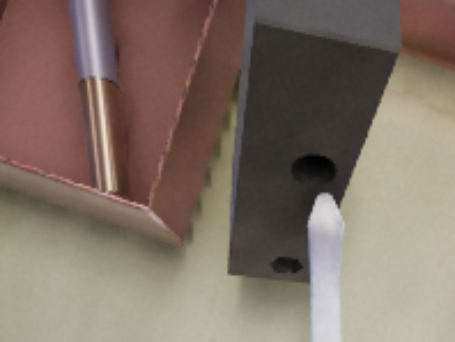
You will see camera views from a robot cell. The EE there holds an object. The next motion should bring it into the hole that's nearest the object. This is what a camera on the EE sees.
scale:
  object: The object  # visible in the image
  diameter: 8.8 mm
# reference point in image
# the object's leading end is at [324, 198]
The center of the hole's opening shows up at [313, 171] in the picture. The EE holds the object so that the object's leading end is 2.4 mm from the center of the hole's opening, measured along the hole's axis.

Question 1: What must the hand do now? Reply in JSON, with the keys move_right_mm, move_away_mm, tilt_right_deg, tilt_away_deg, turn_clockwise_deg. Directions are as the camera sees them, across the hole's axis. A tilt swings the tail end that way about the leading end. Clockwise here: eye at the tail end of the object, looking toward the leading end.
{"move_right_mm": -2.6, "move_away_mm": -6.8, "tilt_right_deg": 0, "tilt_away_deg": 4, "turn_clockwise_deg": 0}
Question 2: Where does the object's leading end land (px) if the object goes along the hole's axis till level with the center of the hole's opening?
[324, 190]
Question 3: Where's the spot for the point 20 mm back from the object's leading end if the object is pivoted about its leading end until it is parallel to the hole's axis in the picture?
[325, 272]
